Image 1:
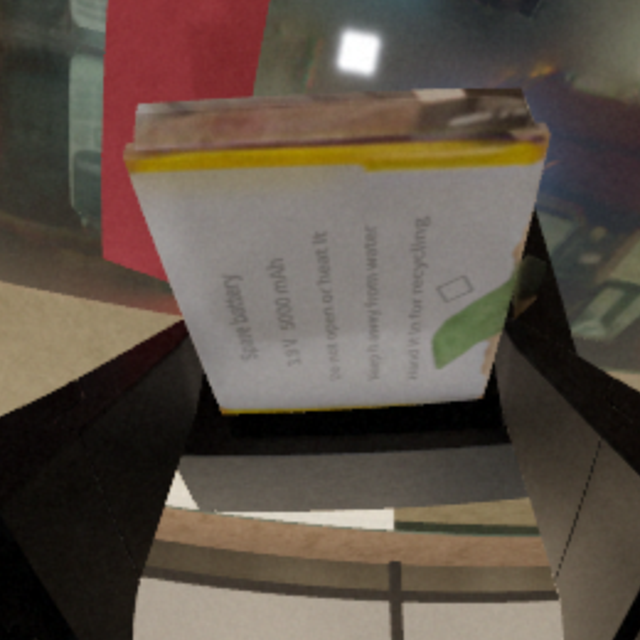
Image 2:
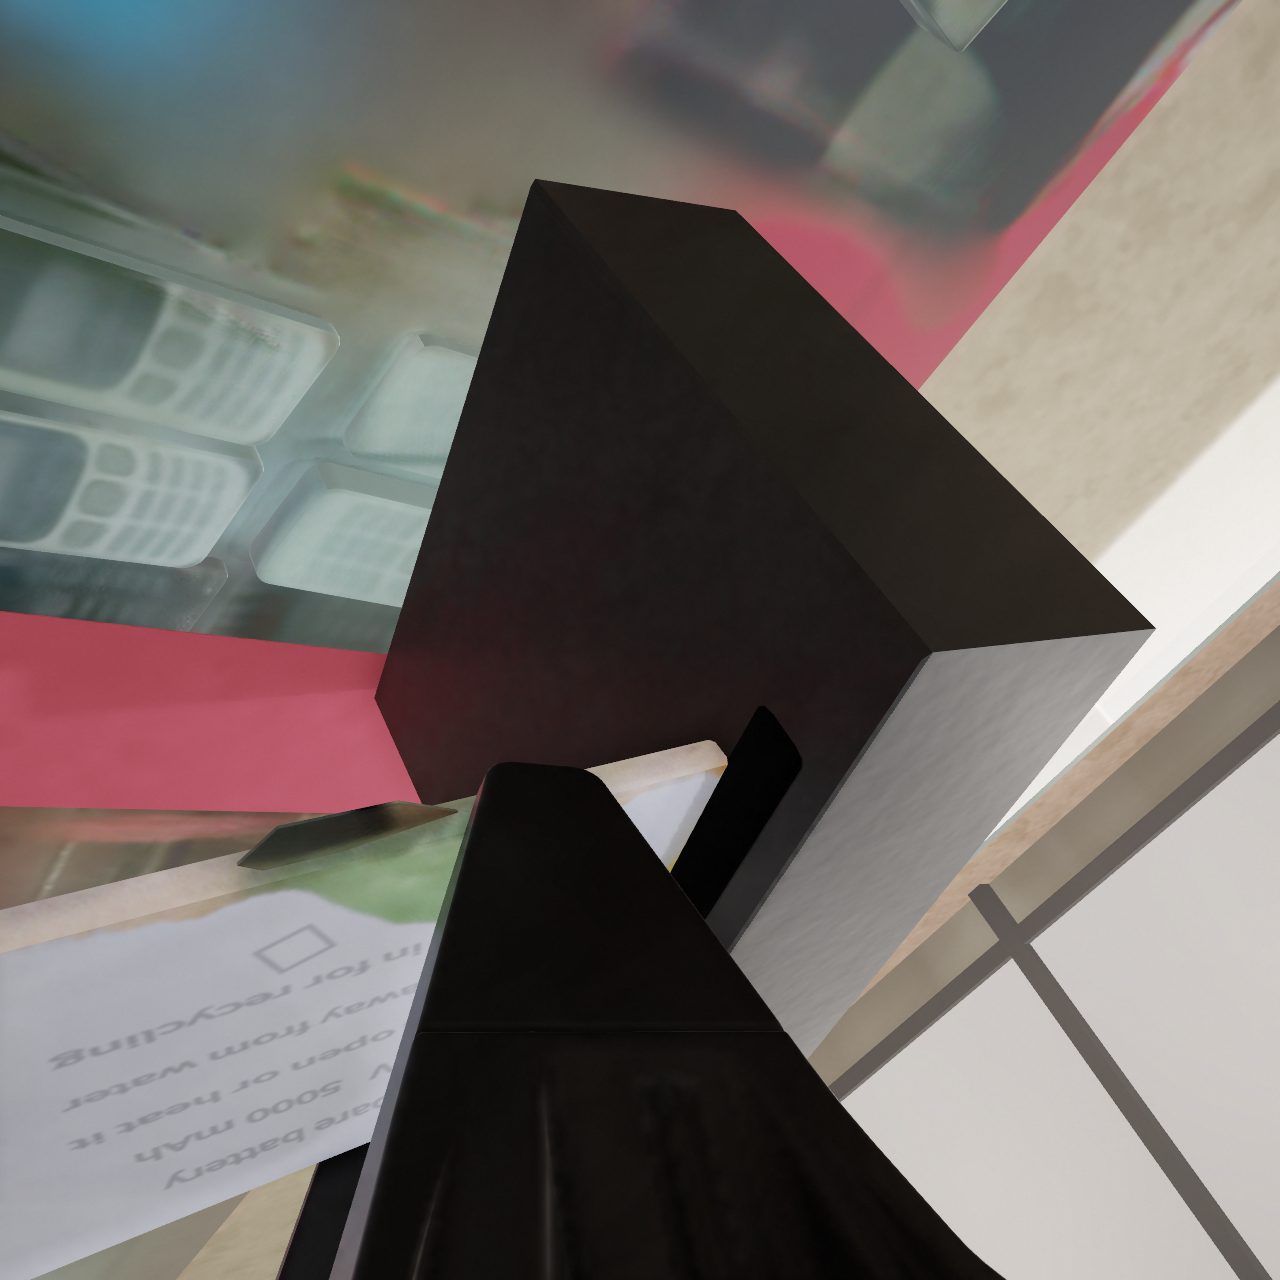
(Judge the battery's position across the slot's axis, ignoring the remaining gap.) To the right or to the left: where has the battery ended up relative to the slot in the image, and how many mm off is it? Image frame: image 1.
To the left, 4.3 mm

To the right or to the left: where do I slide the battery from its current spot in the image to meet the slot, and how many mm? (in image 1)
To the right, 4.3 mm

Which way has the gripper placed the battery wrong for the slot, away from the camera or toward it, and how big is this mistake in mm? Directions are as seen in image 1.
Away from the camera, 3.1 mm.

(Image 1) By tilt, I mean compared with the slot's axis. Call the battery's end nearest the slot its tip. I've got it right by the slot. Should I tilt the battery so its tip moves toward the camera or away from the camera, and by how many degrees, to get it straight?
Tip toward the camera, 5°

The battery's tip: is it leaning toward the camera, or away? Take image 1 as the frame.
away

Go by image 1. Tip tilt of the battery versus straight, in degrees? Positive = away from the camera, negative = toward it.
+5°
